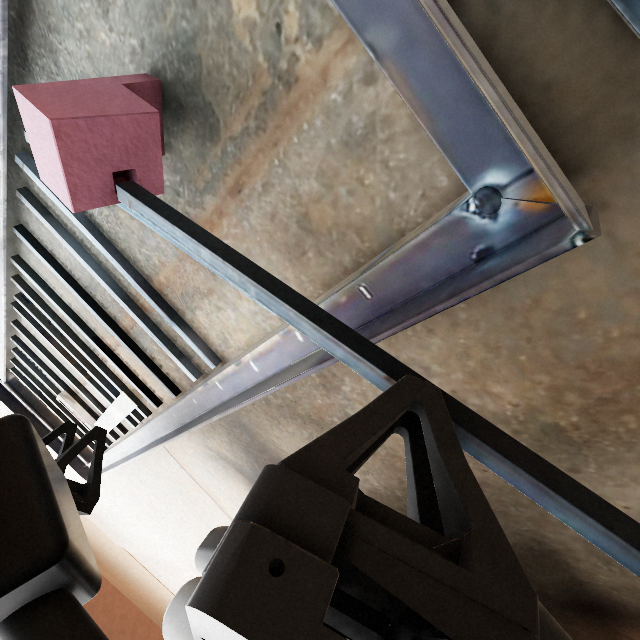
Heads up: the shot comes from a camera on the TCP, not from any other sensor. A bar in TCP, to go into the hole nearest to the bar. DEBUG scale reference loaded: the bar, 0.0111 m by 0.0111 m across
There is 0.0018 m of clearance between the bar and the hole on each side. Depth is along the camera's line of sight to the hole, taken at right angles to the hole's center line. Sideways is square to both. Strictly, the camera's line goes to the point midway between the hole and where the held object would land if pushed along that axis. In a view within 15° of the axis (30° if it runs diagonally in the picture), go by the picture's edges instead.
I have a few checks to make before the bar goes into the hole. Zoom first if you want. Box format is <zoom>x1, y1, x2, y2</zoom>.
<zoom>90, 140, 190, 240</zoom>
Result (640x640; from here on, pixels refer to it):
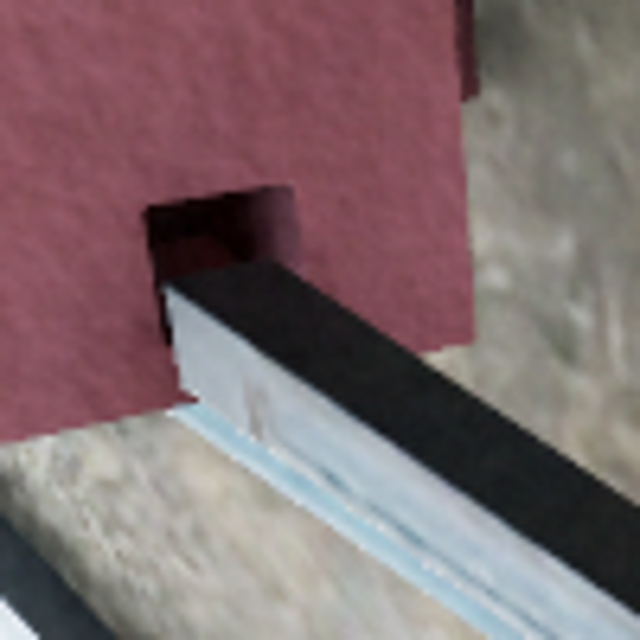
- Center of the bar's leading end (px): (226, 321)
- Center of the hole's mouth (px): (229, 266)
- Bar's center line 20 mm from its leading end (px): (354, 411)
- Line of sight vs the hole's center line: 37°
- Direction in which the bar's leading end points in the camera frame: [-0.77, -0.53, 0.35]
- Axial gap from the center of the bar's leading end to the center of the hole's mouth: 7.1 mm
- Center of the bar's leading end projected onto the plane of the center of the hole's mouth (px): (186, 285)

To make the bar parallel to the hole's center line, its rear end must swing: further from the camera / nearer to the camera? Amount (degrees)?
0°

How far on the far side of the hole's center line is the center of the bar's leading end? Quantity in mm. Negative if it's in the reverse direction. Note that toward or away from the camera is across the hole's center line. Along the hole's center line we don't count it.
-1.7

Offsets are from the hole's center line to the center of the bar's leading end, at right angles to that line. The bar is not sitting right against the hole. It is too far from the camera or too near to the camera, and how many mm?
Too near to the camera, by 1.7 mm.

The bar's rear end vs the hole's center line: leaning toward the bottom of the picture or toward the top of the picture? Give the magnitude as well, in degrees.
5° up

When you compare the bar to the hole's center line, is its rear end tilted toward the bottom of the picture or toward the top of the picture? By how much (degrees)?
5° up
